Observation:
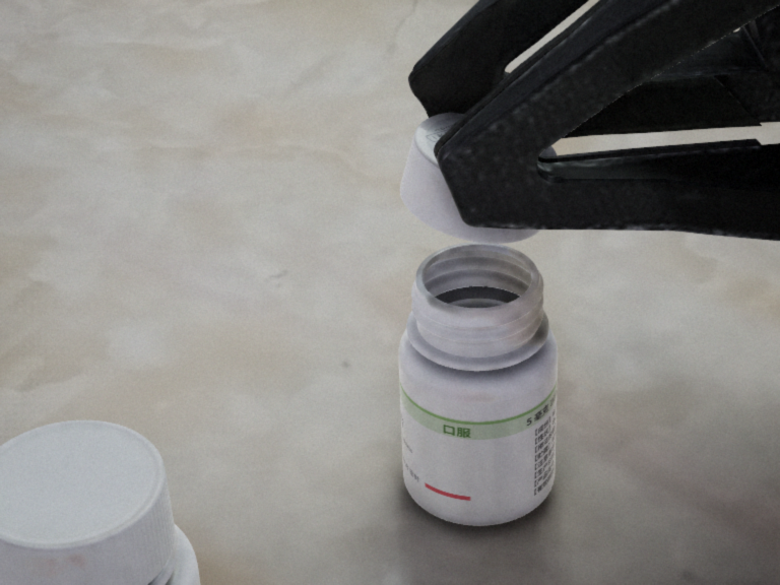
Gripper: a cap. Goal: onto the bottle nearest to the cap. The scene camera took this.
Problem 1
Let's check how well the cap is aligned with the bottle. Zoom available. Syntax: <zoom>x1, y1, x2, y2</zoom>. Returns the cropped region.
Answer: <zoom>340, 130, 600, 390</zoom>
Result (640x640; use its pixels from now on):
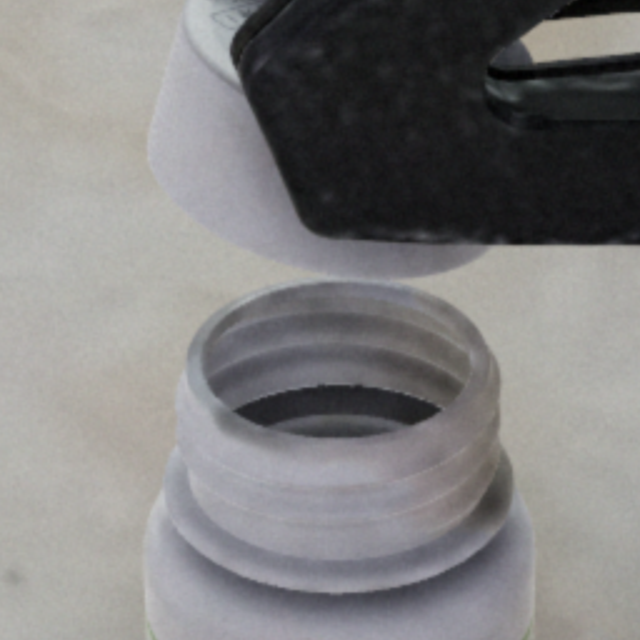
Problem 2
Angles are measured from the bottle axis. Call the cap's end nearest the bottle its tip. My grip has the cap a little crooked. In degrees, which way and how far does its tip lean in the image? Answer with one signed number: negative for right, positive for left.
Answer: 12°
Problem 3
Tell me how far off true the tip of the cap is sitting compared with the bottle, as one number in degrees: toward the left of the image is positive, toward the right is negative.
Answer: 12°
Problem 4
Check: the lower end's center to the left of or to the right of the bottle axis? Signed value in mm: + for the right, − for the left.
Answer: -0.6
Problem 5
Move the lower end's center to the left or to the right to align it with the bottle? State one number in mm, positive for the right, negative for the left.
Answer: +0.6
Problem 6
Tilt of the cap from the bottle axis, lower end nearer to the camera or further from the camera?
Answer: nearer
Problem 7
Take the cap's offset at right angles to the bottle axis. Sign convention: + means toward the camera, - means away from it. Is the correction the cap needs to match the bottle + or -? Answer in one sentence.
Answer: The correction is +.
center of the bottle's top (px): [338, 356]
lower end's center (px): [328, 180]
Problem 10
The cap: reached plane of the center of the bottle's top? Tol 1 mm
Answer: no
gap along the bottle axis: 13.5 mm
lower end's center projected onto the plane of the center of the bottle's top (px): [329, 337]
